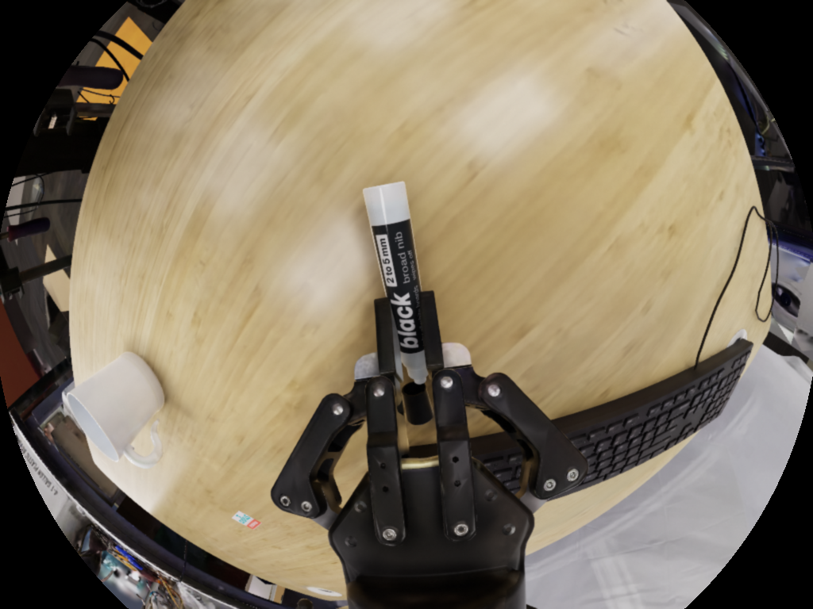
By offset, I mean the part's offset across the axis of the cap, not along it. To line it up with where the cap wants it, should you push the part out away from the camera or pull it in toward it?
Push out
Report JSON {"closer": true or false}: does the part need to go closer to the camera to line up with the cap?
{"closer": false}
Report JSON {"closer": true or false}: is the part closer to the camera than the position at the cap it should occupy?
{"closer": true}
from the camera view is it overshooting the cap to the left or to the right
to the right
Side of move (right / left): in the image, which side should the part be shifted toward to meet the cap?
Left
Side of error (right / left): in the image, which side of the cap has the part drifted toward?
Right
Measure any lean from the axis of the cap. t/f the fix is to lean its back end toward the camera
false
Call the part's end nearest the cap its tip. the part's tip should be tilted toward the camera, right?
yes
